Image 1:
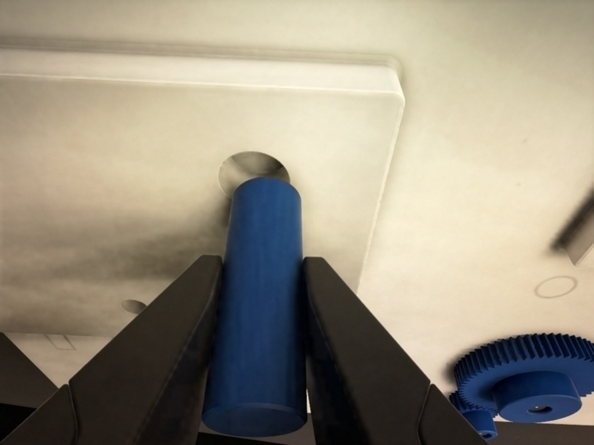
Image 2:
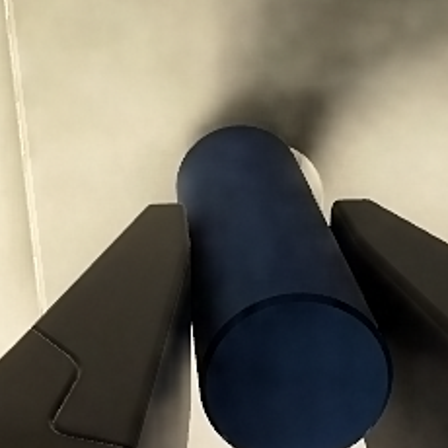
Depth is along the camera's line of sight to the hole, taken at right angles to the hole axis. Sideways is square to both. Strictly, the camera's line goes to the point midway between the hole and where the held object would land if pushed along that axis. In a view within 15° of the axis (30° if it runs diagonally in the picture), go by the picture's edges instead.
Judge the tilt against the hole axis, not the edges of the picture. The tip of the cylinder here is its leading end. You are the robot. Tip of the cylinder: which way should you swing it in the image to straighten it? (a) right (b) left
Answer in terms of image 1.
a
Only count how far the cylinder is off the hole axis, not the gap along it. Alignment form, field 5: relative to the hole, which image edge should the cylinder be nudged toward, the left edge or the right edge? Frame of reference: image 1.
Left edge
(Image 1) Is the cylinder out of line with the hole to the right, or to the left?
right
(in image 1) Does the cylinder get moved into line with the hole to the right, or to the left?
left
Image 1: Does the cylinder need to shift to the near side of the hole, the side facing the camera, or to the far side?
near
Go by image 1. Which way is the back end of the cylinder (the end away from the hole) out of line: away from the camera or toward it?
Away from the camera
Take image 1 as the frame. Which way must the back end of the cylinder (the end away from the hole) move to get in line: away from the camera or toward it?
Toward it
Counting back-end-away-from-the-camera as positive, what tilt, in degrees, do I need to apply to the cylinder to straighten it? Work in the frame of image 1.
-2 degrees
